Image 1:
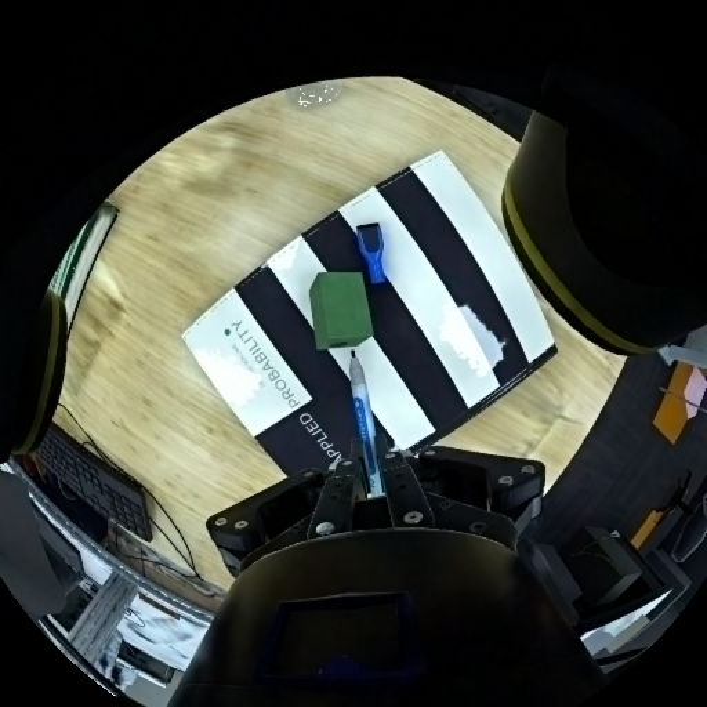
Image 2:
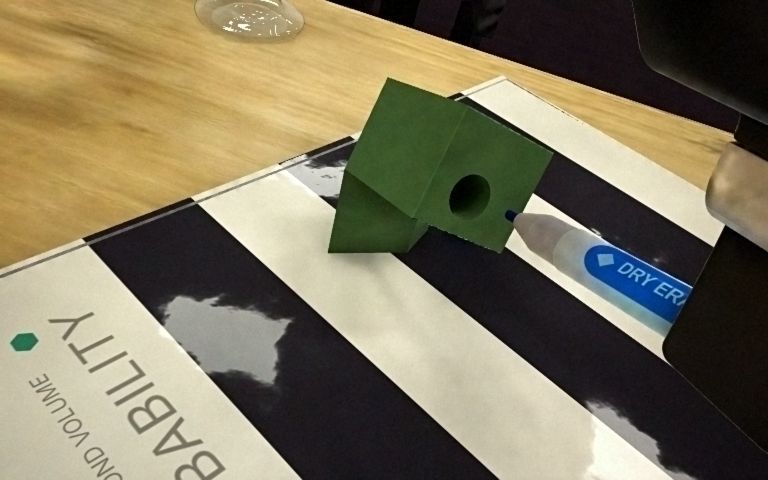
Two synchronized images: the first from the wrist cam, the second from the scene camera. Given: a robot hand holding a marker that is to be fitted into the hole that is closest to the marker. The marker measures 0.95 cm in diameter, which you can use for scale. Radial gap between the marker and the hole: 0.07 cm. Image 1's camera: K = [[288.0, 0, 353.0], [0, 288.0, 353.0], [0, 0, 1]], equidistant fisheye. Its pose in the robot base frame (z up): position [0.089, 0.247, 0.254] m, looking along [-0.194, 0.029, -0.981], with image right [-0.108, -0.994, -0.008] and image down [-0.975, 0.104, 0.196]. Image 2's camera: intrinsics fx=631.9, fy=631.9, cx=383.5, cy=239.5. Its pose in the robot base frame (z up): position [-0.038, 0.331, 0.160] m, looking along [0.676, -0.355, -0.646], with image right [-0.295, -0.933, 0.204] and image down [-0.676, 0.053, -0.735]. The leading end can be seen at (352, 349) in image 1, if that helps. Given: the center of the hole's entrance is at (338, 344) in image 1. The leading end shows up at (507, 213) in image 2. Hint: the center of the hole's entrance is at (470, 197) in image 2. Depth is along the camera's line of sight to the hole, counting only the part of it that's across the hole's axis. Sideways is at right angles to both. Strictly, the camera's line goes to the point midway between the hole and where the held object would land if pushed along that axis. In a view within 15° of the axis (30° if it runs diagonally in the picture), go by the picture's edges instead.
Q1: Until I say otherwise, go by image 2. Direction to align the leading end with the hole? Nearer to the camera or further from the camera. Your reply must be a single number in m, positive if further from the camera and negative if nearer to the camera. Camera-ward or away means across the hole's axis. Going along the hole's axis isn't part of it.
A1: -0.008
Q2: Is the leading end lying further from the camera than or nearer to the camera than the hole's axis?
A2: Further
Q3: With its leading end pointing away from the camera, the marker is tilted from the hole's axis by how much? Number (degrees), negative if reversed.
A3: -1
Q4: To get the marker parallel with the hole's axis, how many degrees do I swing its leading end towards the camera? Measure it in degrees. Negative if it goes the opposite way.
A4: -1
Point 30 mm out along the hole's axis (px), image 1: (346, 392)
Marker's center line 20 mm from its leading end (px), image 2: (565, 246)
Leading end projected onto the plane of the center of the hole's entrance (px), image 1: (351, 343)
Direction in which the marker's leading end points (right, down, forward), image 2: [-0.42, -0.37, 0.83]
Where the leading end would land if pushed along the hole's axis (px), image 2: (497, 207)
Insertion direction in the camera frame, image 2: [-0.41, -0.36, 0.84]
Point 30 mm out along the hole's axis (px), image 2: (554, 246)
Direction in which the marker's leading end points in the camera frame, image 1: [-0.18, -0.97, 0.16]
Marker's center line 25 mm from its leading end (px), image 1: (359, 389)
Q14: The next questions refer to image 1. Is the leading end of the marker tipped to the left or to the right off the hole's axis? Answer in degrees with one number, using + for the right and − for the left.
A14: -1
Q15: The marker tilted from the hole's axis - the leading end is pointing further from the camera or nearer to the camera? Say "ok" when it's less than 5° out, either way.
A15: ok
